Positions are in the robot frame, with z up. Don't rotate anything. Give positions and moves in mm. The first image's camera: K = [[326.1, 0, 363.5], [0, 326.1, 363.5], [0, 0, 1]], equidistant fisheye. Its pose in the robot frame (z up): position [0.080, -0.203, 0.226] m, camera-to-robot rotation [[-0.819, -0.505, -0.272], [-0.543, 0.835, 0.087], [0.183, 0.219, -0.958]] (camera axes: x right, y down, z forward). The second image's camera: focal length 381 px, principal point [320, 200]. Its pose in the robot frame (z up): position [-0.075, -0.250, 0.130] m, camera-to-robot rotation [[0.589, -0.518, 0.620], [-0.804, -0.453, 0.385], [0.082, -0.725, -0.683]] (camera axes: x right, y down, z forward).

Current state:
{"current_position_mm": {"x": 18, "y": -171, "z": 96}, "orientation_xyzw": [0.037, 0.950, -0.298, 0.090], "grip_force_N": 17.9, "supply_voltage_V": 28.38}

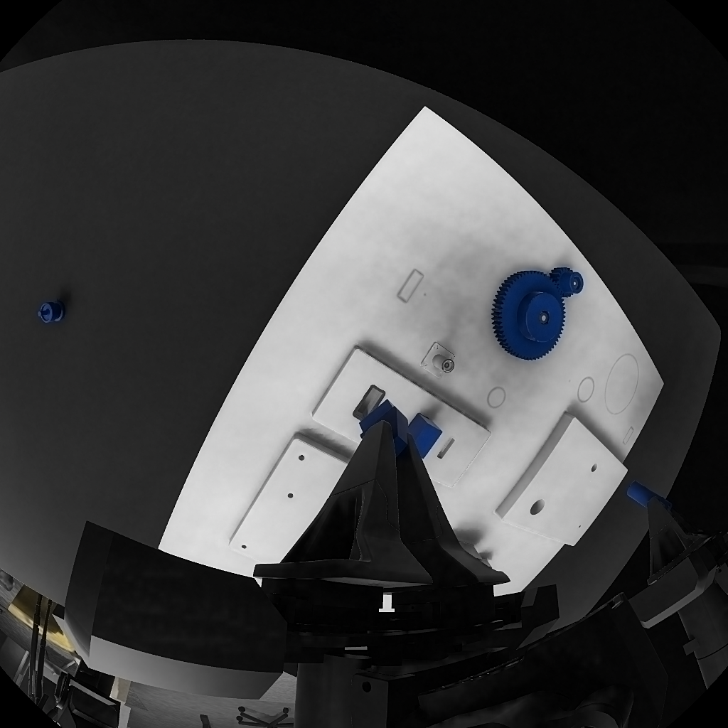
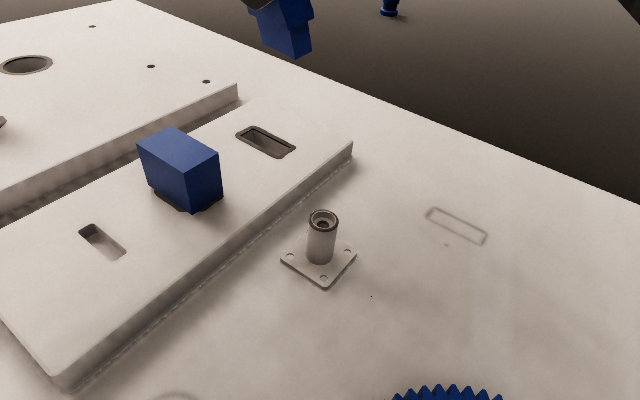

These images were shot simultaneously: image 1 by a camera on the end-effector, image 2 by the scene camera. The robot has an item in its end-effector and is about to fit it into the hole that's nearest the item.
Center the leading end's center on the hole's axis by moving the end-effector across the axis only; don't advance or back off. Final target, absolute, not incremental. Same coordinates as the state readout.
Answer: {"x": 11, "y": -167, "z": 96}
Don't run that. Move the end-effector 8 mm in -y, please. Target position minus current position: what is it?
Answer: {"x": 0, "y": -8, "z": 0}
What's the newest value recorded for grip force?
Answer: 17.9 N
